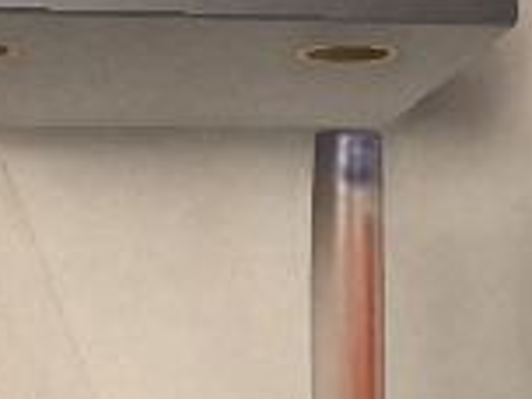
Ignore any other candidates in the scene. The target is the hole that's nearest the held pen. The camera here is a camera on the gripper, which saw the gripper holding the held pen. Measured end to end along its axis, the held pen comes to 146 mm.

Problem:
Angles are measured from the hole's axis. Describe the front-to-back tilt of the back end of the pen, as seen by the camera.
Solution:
Leaning toward the camera
